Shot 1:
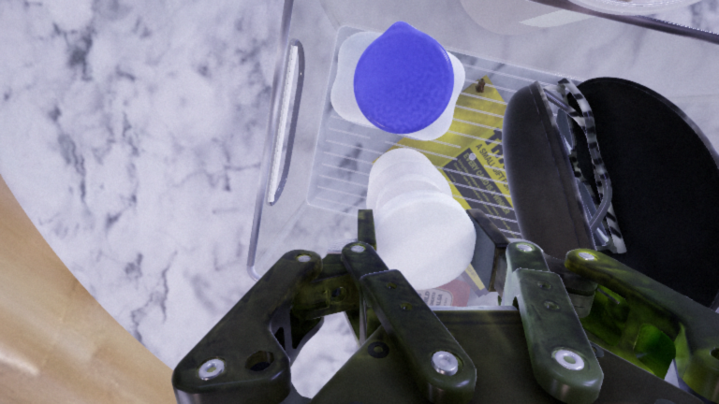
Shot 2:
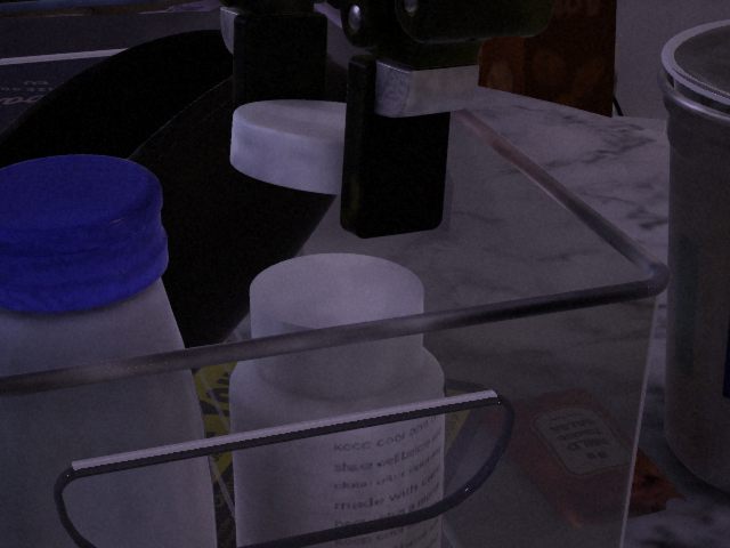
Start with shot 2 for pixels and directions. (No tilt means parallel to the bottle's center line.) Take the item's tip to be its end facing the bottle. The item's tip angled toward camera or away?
toward
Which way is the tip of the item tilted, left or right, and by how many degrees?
Left, 6 degrees
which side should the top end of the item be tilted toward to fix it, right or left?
left
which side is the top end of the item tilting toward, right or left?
right
